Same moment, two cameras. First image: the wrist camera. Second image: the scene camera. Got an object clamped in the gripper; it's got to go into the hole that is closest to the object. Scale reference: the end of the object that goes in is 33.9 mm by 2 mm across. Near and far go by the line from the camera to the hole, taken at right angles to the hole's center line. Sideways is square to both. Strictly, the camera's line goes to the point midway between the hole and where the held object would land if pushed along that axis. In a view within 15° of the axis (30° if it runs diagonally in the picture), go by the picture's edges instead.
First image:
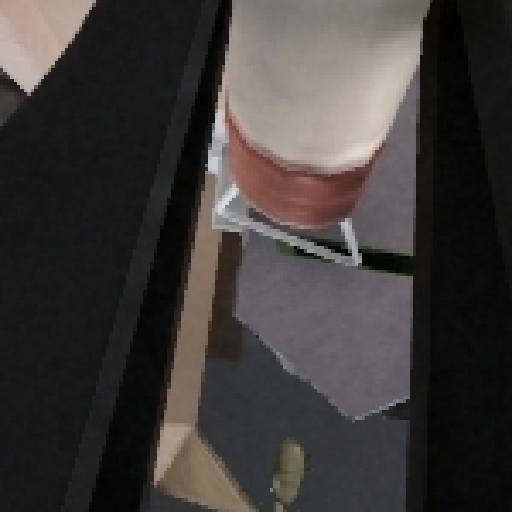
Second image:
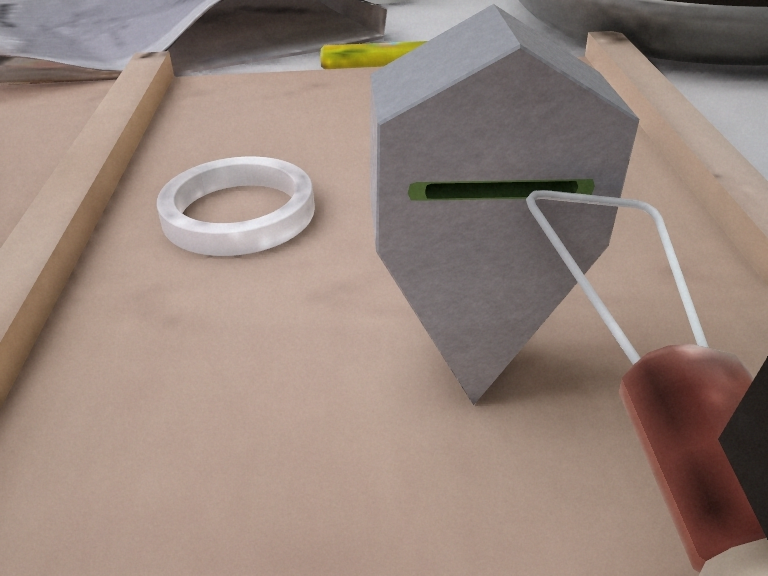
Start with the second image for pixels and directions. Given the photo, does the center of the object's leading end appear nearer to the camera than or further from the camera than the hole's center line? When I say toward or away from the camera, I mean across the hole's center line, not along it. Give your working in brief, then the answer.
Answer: Leading end at (589, 196), hole at (501, 189)
Gap along the axis ≈ 2.2 mm
Pushed straight in, it lands at (586, 191)
Its miss has a component of 39.4 px further from the camera
Scale that way ≈ 3.59 px/mm
Offset = 39.4 / 3.59 = 11.0 mm
=> Further
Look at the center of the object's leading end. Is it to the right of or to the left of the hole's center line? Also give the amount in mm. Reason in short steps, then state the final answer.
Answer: Leading end at (589, 196), hole at (501, 189)
Gap along the axis ≈ 2.2 mm
Pushed straight in, it lands at (586, 191)
Its miss has a component of 74.9 px to the right
Scale that way ≈ 4.44 px/mm
Offset = 74.9 / 4.44 = 16.9 mm
=> Right, 16.9 mm
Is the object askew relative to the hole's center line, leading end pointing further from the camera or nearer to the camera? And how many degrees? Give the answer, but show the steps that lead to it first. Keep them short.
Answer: If it were straight, the object would be seen about 35° from end-on
It's seen about 45° from end-on
Its back end leans 45 - 35 = 10° further from the camera, so its leading end points nearer to the camera
=> Nearer, 10°
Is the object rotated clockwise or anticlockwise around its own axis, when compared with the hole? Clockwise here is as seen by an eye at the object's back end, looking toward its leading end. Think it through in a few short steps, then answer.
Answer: Across its leading end, its midline runs from (530, 189) to (644, 202)
Matched to the hole, that would run from (527, 199) to (649, 193)
So it's rolled about 11° clockwise
=> Clockwise
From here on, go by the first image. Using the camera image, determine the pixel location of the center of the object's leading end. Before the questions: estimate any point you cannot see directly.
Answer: (286, 238)
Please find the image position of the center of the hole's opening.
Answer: (372, 259)
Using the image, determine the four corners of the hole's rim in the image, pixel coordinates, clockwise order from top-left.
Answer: (295, 235), (452, 264), (450, 282), (292, 253)
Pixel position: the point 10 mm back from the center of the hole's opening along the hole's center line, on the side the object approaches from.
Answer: (380, 258)
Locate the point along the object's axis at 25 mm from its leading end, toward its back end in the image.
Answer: (290, 212)
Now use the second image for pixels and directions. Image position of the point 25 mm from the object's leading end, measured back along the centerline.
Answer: (627, 272)
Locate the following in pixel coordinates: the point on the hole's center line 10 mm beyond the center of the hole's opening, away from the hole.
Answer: (510, 212)
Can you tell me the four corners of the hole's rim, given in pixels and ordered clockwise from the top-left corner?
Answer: (425, 183), (579, 180), (576, 196), (424, 198)
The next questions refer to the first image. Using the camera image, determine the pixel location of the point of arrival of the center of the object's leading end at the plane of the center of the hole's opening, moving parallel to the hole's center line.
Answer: (285, 239)
